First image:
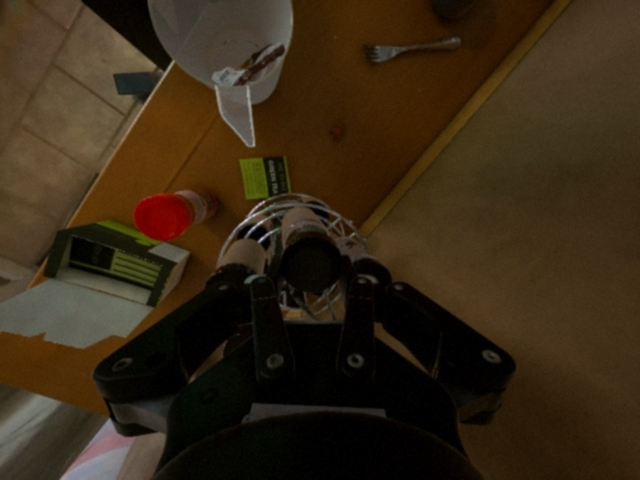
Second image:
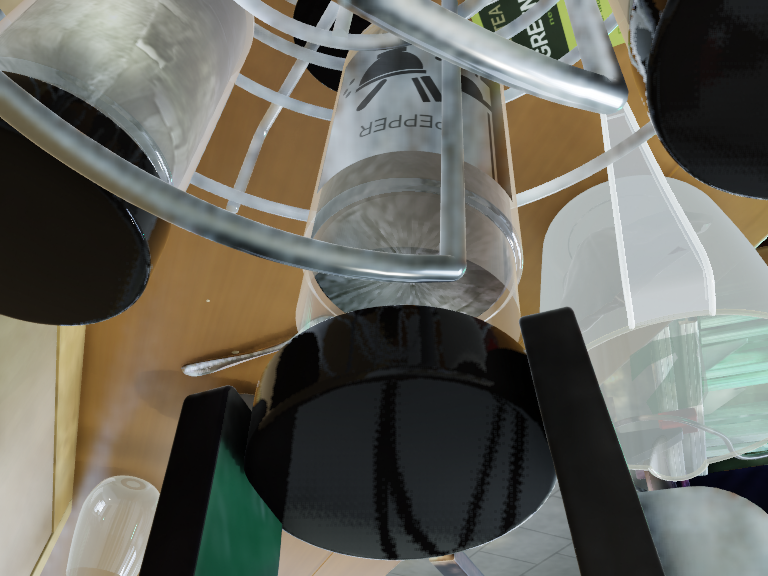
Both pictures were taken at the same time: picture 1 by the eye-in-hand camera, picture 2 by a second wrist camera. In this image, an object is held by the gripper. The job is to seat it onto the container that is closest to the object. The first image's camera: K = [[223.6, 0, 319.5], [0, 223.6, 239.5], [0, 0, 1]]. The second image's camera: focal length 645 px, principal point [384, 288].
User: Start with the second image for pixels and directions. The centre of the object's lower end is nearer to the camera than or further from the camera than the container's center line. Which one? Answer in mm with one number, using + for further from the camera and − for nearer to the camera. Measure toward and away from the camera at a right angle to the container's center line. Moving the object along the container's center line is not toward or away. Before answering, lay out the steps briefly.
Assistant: The second image: leading end at [399, 412], container at [410, 273]
The first image: leading end at [311, 258], container at [307, 242]
Let g be the gap along the axis, d the offset away from the second image's camera, and s the offset to the right in the second image
s ≈ -0.5 mm
In the second image it looks 21.8 mm out along the axis: 0.7 g + 0.71 d = 21.8
In the first image it looks 12.4 mm out along the axis: 0.32 g - 0.75 d - 0.57 s = 12.4
Solving: g = 33.2 mm, d = -2.0 mm
Answer: -2.0
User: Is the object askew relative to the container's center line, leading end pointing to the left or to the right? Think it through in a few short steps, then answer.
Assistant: Leading end at [399, 412]
10 mm back along its center line: [402, 467]
If it were straight, that would be at [396, 471]
The difference has a component of 5.8 px to the right
At about 6.94 px/mm, that's 5.8 / 6.94 = 0.8 mm
Its tail end leans asin(0.8 / 10) = 5° that way, so its leading end points to the left
Answer: left
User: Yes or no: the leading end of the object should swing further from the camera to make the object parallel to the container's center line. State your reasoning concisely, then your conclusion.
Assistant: If it were straight, the object would be seen about 57° from end-on
It's seen about 50° from end-on
Its tail end leans 57 - 50 = 7° nearer to the camera, so its leading end points further from the camera
Answer: no
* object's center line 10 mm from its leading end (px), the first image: [311, 265]
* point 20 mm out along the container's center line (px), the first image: [309, 250]
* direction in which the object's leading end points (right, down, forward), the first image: [-0.04, -0.38, 0.92]
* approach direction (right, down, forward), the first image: [-0.16, -0.29, 0.94]
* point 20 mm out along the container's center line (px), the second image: [405, 355]
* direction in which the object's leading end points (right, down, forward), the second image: [-0.02, -0.63, 0.78]
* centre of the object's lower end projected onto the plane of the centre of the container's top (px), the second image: [408, 265]
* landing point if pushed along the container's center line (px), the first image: [306, 245]
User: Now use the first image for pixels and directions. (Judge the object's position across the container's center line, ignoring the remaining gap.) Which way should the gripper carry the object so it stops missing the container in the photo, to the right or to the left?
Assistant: It should carry it to the right.
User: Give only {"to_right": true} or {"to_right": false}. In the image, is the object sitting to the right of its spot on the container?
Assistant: {"to_right": false}
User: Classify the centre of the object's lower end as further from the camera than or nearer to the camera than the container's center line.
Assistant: further
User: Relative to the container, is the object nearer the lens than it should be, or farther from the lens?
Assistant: Farther
